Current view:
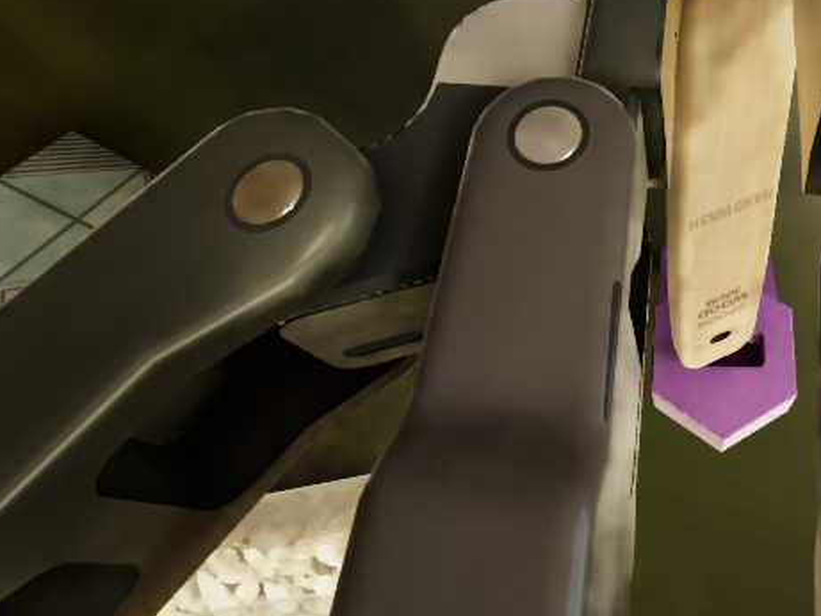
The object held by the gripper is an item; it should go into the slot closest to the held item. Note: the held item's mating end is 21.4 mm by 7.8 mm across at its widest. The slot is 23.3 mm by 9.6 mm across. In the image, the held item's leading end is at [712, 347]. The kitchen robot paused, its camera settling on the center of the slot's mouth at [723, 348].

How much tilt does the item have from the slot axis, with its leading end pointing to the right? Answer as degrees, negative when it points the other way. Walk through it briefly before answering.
Leading end at [712, 347]
50 mm back along its center line: [718, 280]
If it were straight, that would be at [717, 295]
The difference has a component of 2.2 px to the right
At about 4.45 px/mm, that's 2.2 / 4.45 = 0.5 mm
Its back end leans asin(0.5 / 50) = 1° that way, so its leading end points to the left
So: -1
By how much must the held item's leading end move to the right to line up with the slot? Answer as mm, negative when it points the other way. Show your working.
Leading end at [712, 347], slot at [723, 348]
Gap along the axis ≈ 1.3 mm
Pushed straight in, it lands at [712, 348]
Its miss has a component of 10.6 px to the left
Scale that way ≈ 3.57 px/mm
Offset = 10.6 / 3.57 = 3.0 mm
So: 3.0
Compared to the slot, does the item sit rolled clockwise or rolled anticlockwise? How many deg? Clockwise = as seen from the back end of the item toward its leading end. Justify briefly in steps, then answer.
Across its leading end, its midline runs from [692, 356] to [732, 338]
Matched to the slot, that would run from [690, 347] to [734, 348]
So it's rolled about 25° anticlockwise
So: anticlockwise, 25 degrees
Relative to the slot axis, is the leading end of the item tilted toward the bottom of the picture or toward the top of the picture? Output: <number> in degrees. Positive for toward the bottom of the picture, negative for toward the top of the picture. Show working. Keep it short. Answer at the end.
Leading end at [712, 347]
50 mm back along its center line: [718, 280]
If it were straight, that would be at [717, 295]
The difference has a component of 15.9 px toward the top of the picture
At about 4.48 px/mm, that's 15.9 / 4.48 = 3.5 mm
Its back end leans asin(3.5 / 50) = 4° that way, so its leading end points toward the bottom of the picture
So: 4
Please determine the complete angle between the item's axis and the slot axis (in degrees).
4 degrees
